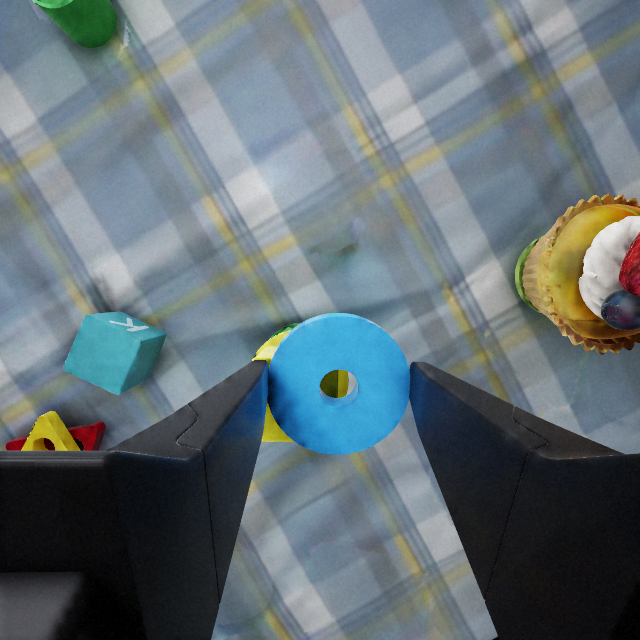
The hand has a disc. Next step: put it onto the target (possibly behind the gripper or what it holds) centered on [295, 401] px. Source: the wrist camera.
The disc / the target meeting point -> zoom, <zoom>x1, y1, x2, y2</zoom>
<zoom>160, 180, 470, 490</zoom>
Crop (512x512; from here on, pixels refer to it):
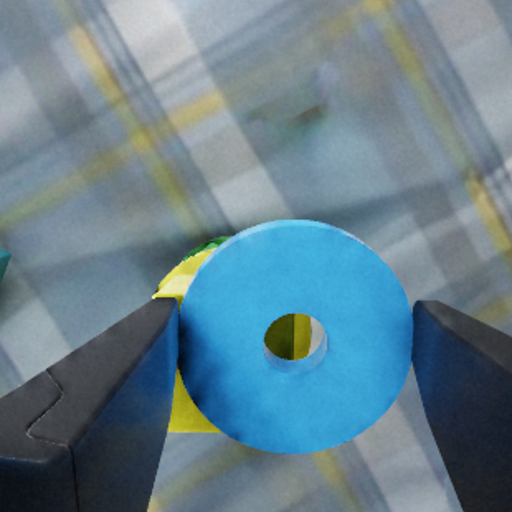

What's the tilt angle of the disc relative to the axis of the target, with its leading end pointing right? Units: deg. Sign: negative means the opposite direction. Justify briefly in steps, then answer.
Leading end at (292, 330)
10 mm back along its center line: (296, 349)
If it were straight, that would be at (294, 344)
The difference has a component of 3.1 px right
At about 5.61 px/mm, that's 3.1 / 5.61 = 0.6 mm
Its back end leans asin(0.6 / 10) = 3° that way, so its leading end points left
Answer: -3

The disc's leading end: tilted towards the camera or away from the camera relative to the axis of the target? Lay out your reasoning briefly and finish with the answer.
If it were straight, the disc would be seen about 14° from end-on
It's seen about 20° from end-on
Its back end leans 20 - 14 = 6° away from the camera, so its leading end points towards the camera
Answer: towards

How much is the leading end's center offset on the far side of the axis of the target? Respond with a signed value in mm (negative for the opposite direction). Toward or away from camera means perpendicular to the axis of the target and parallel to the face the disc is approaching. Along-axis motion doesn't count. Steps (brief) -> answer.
Leading end at (292, 330), target at (223, 366)
Gap along the axis ≈ 8.7 mm
Pushed straight on, it lands at (291, 320)
Its miss has a component of 52.8 px towards the camera
Scale that way ≈ 4.67 px/mm
Offset = 52.8 / 4.67 = 11.3 mm
Answer: -11.3
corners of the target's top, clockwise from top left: (152, 293), (297, 298), (292, 437), (150, 432)
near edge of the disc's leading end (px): (305, 219)
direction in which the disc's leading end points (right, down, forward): [-0.03, -0.18, 0.98]
